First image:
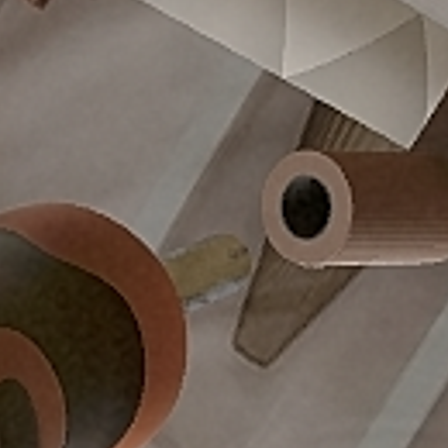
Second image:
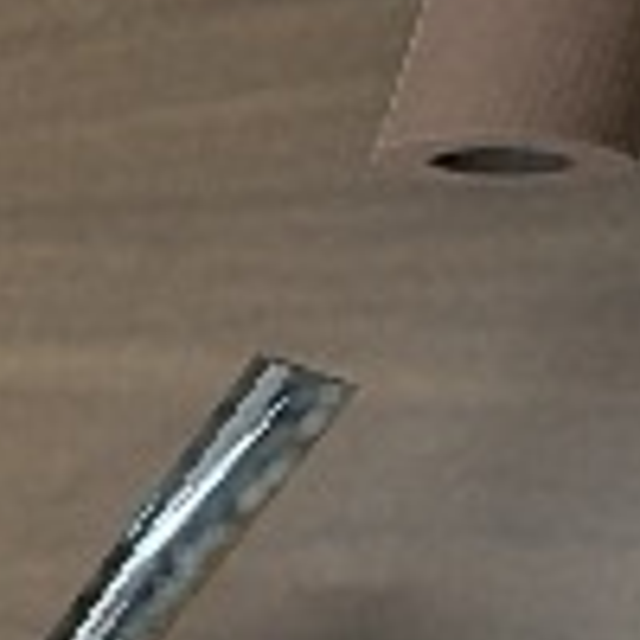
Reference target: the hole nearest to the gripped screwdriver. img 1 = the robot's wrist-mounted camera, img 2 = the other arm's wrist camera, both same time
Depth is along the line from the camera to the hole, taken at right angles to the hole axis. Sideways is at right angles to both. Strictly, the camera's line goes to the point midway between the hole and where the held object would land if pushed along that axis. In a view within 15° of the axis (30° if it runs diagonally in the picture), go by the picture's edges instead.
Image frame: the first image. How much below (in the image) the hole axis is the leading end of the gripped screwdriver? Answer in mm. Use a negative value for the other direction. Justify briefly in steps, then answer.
Leading end at (224, 262), hole at (306, 207)
Gap along the axis ≈ 21.4 mm
Pushed straight in, it lands at (319, 260)
Its miss has a component of 52.8 px toward the bottom of the picture
Scale that way ≈ 6.85 px/mm
Offset = 52.8 / 6.85 = 7.7 mm
Answer: +7.7
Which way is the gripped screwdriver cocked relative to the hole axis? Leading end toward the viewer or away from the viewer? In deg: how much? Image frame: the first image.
18° away
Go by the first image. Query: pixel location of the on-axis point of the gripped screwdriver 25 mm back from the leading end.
(150, 295)
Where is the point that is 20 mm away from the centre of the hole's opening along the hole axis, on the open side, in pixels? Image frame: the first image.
(217, 207)
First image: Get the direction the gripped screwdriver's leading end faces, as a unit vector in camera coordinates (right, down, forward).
[0.44, -0.12, 0.89]
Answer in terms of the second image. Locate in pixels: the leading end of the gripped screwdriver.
(307, 370)
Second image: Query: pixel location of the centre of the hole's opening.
(498, 162)
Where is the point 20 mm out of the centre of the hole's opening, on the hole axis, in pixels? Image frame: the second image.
(425, 369)
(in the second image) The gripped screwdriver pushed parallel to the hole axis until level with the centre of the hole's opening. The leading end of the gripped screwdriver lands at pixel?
(381, 155)
